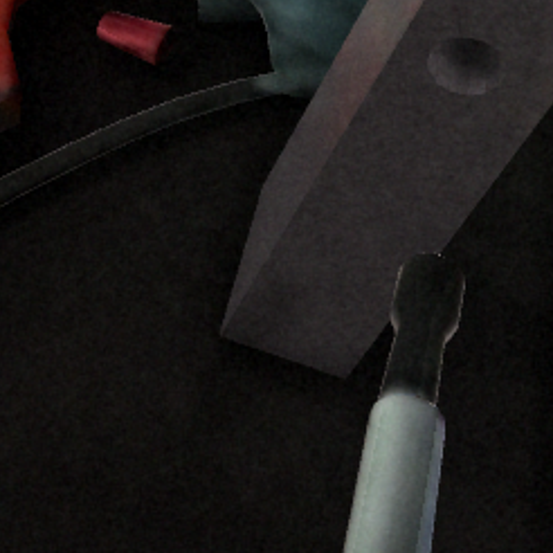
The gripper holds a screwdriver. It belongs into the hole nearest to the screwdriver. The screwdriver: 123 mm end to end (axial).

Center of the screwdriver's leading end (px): (432, 273)
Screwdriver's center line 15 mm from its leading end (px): (408, 427)
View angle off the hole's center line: 44°
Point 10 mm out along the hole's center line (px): (459, 135)
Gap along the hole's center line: 26.4 mm
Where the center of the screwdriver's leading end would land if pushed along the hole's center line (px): (457, 66)
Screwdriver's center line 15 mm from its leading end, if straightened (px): (413, 438)
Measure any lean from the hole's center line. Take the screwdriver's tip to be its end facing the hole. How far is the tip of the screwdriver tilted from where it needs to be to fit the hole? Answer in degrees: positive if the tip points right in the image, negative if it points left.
+2°
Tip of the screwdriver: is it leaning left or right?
Right.
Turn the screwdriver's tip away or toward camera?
toward
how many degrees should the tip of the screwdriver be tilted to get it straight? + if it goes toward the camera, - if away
+5°
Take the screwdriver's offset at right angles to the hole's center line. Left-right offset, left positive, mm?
1.1 mm
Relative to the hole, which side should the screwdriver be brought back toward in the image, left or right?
Right
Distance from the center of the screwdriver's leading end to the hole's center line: 1.1 mm
